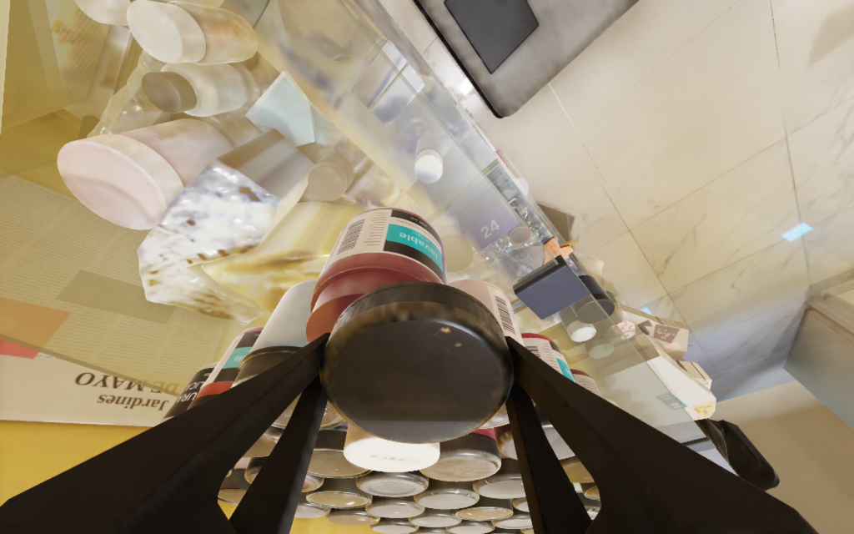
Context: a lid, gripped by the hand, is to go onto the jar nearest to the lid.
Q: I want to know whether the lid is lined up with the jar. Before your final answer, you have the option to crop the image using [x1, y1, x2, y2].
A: [290, 84, 740, 534]
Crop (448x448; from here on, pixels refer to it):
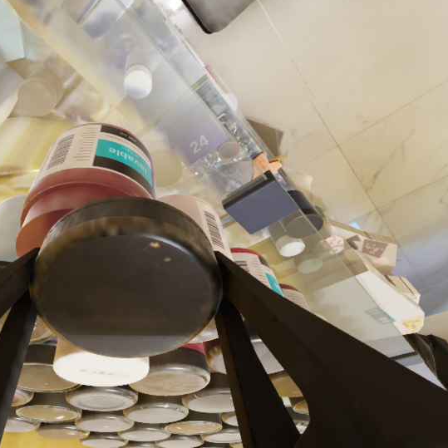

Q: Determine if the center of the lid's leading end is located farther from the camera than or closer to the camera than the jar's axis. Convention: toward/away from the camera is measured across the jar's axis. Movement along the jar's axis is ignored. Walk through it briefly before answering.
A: Leading end at (127, 271), jar at (85, 257)
Gap along the axis ≈ 12.6 mm
Pushed straight on, it lands at (128, 246)
Its miss has a component of 14.7 px closer to the camera
Scale that way ≈ 1.41 px/mm
Offset = 14.7 / 1.41 = 10.4 mm
Answer: Closer

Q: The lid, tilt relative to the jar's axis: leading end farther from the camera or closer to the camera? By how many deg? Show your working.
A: If it were straight, the lid would be seen about 56° from end-on
It's seen about 45° from end-on
Its back end leans 56 - 45 = 11° closer to the camera, so its leading end points farther from the camera
Answer: Farther, 11 degrees

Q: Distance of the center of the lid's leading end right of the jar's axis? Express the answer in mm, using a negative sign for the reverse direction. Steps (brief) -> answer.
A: Leading end at (127, 271), jar at (85, 257)
Gap along the axis ≈ 12.6 mm
Pushed straight on, it lands at (128, 246)
Its miss has a component of 41.4 px right
Scale that way ≈ 2.26 px/mm
Offset = 41.4 / 2.26 = 18.3 mm
Answer: 18.3

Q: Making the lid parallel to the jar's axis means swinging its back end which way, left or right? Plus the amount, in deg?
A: Right, 1 degree
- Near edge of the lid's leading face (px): (139, 196)
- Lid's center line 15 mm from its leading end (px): (126, 303)
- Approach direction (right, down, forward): [0.00, -0.61, 0.79]
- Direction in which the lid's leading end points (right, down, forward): [0.00, -0.44, 0.90]
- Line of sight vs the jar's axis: 54 degrees
